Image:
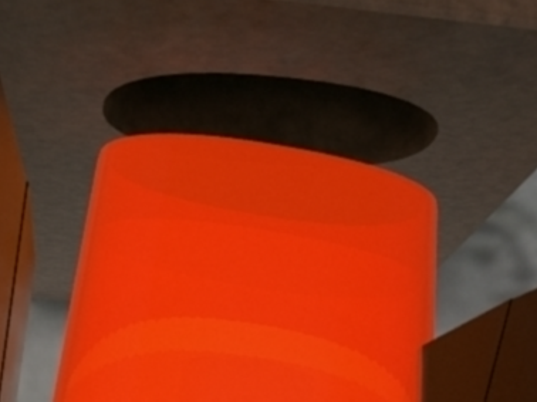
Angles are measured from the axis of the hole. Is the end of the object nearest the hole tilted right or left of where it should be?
right

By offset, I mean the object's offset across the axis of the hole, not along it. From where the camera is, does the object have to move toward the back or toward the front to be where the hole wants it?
back

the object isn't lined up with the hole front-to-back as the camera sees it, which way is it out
forward, toward the camera

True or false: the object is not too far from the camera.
True
